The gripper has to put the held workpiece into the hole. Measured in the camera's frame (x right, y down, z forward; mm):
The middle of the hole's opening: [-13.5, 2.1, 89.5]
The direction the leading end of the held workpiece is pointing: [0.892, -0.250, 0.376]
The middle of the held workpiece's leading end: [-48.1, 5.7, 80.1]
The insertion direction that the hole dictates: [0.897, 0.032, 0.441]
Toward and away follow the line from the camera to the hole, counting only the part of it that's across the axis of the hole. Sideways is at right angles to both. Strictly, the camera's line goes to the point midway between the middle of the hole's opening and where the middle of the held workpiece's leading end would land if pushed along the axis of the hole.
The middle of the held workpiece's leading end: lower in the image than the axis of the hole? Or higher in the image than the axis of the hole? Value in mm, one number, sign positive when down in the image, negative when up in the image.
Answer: 4.5
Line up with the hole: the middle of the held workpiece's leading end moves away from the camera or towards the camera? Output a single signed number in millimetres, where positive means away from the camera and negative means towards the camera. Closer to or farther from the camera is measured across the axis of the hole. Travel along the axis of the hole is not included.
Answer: -7.0
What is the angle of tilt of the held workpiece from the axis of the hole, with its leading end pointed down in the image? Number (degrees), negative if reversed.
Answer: -16.2
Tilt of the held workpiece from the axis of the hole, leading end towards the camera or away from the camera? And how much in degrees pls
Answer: towards, 4.1°
